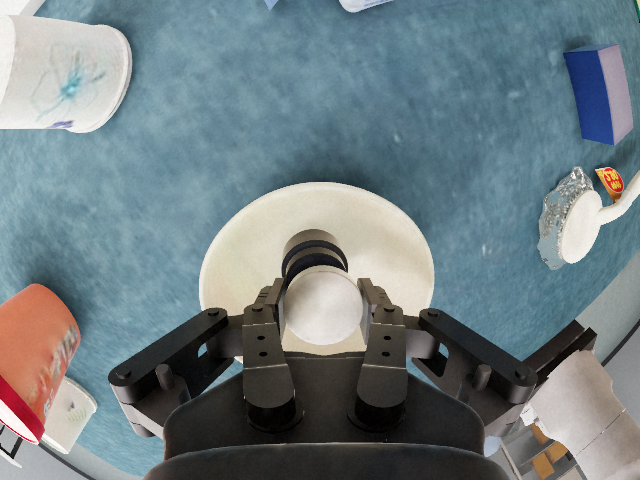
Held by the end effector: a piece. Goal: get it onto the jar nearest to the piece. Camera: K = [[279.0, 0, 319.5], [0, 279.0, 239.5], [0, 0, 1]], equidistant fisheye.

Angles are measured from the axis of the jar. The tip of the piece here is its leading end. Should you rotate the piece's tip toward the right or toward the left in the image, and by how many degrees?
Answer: Toward the left, 3°
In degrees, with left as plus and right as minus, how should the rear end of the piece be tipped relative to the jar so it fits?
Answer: -3°
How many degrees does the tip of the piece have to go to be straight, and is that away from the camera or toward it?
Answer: 16°, toward the camera
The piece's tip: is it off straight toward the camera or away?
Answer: Away, by 16°.
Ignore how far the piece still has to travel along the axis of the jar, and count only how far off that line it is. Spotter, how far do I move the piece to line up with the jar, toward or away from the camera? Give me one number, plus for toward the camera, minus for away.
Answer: +6.2 mm
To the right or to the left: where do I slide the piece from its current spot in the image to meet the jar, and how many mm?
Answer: To the left, 1.4 mm
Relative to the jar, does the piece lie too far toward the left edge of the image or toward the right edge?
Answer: It lies too far toward the right edge.
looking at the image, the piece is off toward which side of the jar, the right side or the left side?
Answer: the right side
